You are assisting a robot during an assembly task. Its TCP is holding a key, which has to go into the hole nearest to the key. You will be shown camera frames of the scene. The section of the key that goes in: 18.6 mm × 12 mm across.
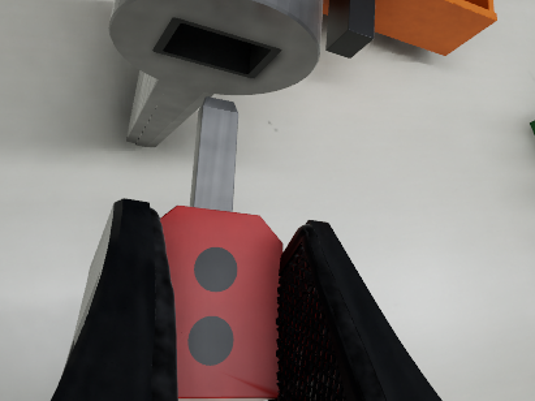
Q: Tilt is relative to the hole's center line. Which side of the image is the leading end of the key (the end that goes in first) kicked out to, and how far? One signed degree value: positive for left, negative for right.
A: 3°
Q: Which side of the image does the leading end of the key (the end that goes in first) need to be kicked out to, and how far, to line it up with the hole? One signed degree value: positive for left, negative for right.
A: -3°
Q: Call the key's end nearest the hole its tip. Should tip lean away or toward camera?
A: toward
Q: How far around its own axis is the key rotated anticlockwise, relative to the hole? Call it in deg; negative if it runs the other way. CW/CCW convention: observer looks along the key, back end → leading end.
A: +2
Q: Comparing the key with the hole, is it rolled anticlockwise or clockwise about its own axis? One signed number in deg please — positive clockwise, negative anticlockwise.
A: -2
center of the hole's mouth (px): (216, 50)
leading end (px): (219, 99)
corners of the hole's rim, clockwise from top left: (180, 22), (271, 49), (248, 74), (162, 51)
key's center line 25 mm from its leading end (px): (210, 213)
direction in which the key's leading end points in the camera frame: [-0.03, -0.88, 0.47]
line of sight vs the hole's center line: 61°
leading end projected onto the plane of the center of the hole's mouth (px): (225, 50)
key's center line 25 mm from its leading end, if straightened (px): (204, 214)
